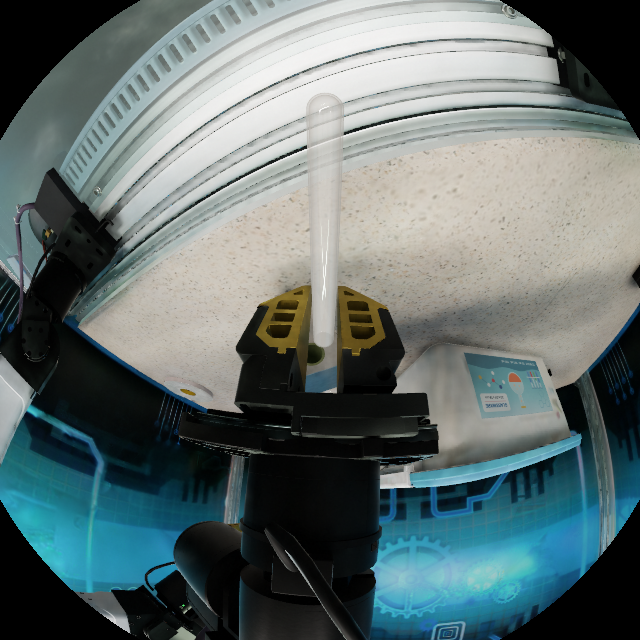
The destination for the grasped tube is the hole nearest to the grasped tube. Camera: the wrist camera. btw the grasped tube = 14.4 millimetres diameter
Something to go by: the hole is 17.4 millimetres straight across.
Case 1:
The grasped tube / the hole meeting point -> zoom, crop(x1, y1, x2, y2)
crop(270, 280, 380, 390)
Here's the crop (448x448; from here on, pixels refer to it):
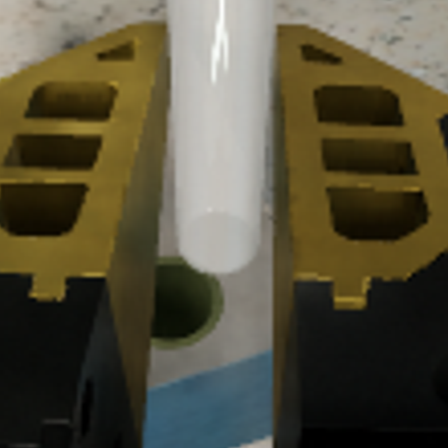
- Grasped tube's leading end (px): (218, 241)
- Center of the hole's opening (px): (169, 301)
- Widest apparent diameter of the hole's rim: 89 px
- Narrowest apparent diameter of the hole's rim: 77 px
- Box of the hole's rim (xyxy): [125, 263, 213, 340]
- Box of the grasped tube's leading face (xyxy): [177, 209, 259, 275]
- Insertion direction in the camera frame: [0.01, 0.61, 0.80]
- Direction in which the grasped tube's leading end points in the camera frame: [0.00, 0.65, 0.76]
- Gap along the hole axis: 21.6 mm
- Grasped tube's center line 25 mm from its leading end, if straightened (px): (219, 155)
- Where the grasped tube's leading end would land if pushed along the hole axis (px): (217, 301)
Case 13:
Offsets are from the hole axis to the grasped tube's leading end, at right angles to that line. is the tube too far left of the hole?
no
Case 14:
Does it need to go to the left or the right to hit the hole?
left
